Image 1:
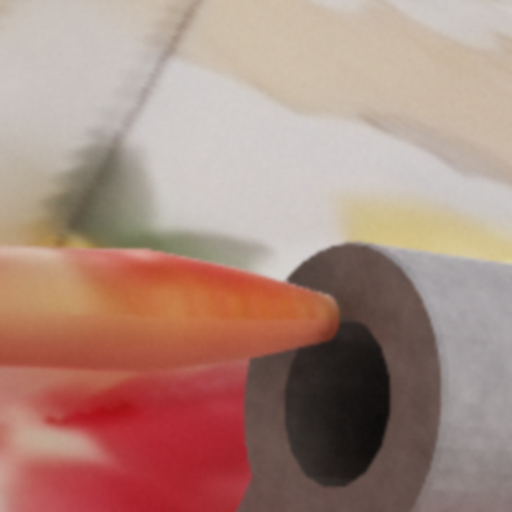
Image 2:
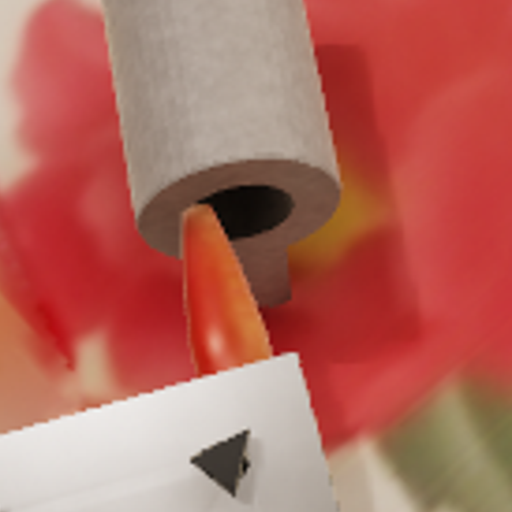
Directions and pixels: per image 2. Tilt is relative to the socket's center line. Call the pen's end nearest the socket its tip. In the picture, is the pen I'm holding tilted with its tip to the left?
Yes
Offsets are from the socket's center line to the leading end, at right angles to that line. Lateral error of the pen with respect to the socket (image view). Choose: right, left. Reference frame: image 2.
Left
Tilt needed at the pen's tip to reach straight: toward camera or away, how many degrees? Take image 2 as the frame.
Away, 2°
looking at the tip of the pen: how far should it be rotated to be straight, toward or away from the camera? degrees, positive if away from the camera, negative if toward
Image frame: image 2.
+2°
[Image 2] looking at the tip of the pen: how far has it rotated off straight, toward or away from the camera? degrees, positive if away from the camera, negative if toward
-2°
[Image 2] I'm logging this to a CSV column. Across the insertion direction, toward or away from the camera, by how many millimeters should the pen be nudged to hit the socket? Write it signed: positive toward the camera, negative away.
-4.8
